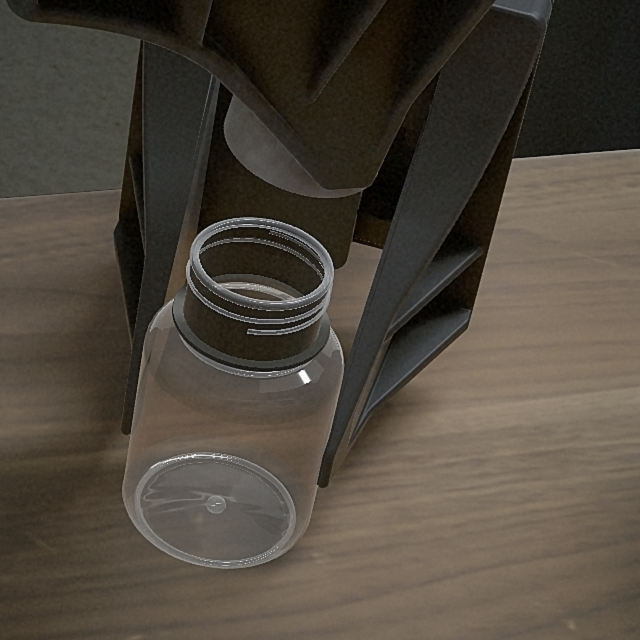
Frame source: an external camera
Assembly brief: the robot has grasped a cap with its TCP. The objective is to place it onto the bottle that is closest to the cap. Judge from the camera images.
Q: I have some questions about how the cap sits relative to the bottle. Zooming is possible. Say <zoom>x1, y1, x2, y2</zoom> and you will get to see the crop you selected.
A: <zoom>120, 70, 480, 430</zoom>
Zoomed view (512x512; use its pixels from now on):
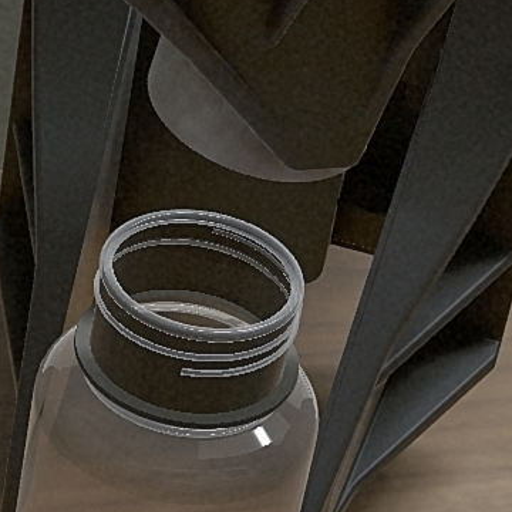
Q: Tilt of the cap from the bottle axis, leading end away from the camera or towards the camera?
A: away
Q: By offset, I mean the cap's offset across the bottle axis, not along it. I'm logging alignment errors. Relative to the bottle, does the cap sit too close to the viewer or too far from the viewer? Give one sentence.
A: It sits too far from the viewer.
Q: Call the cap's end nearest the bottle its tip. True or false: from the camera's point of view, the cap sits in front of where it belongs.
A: False
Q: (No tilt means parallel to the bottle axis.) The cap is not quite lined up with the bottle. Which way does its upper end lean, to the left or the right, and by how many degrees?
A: To the right, 6.5°
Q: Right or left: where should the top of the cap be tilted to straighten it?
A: left
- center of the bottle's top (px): [203, 268]
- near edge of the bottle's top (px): [190, 330]
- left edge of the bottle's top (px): [100, 248]
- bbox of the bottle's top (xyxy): [100, 206, 305, 333]
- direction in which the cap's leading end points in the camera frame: [-0.28, 0.73, 0.63]
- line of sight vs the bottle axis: 53.9°
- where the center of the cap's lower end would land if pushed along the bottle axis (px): [242, 186]
